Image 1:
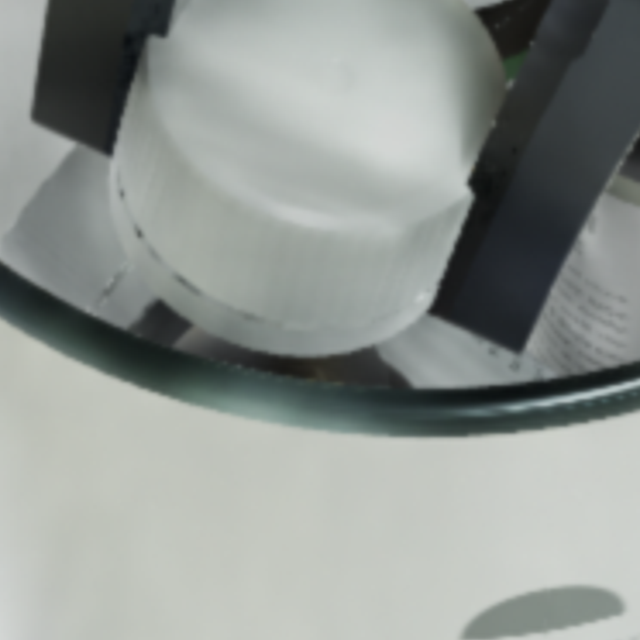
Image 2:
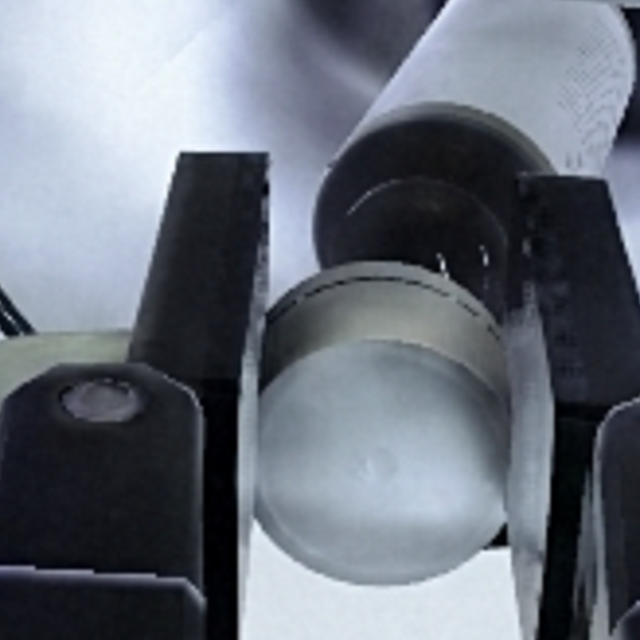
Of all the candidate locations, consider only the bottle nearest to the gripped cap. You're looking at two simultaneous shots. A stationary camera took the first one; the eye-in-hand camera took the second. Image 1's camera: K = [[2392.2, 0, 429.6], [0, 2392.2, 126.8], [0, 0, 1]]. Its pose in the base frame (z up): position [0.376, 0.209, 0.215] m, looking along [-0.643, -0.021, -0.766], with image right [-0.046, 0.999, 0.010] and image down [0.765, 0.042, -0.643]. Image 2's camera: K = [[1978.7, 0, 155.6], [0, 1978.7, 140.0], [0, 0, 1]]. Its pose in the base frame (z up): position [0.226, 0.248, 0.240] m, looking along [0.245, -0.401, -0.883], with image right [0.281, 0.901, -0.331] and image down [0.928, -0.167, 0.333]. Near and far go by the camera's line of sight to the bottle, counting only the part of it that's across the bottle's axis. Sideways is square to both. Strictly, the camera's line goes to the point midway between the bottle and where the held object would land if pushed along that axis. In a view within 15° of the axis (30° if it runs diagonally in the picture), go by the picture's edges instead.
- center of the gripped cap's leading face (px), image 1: (287, 202)
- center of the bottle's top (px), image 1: (271, 395)
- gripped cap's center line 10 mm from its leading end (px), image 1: (319, 108)
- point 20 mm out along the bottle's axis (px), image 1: (258, 212)
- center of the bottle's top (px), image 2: (413, 279)
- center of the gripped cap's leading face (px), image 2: (377, 383)
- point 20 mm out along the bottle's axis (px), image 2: (359, 377)
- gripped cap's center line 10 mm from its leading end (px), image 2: (378, 444)
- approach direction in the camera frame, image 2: [0.33, -0.33, 0.88]
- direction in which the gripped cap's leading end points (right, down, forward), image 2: [0.10, -0.35, 0.93]
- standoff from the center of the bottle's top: 21 mm
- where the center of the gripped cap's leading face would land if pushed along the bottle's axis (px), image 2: (432, 278)
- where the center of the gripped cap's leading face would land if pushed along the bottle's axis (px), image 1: (298, 398)
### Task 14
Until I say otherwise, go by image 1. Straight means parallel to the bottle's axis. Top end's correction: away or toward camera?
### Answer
away
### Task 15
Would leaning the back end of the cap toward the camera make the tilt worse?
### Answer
Yes
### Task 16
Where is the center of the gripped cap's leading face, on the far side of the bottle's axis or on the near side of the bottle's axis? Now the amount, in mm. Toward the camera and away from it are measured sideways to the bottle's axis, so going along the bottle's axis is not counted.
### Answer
0 mm
